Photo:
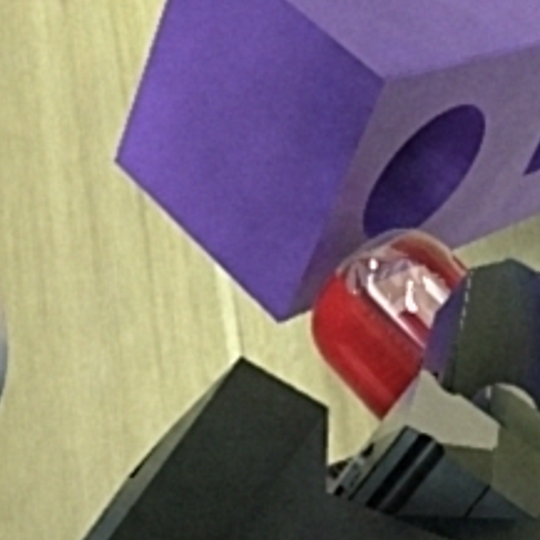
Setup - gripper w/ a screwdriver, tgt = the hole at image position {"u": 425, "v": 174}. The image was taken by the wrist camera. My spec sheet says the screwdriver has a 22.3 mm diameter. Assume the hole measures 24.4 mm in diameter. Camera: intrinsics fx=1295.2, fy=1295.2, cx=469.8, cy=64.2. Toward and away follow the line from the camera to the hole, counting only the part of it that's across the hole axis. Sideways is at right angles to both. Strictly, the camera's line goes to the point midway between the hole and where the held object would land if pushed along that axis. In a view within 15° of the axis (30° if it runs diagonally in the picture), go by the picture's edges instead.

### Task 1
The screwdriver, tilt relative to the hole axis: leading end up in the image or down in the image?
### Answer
Up
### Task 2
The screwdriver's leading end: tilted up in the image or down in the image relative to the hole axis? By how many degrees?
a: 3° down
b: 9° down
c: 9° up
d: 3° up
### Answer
d
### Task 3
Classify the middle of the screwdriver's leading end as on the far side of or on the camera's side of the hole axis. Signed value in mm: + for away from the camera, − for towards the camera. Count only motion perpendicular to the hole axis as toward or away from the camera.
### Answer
-5
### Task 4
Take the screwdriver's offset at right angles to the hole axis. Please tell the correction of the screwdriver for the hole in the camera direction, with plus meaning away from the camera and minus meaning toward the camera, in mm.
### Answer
+5 mm
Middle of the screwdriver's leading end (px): (357, 274)
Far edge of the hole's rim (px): (448, 198)
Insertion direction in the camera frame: [-0.71, -0.55, 0.43]
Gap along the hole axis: 4 mm
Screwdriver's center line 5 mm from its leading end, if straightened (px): (382, 297)
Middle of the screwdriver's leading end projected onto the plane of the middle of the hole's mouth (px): (336, 254)
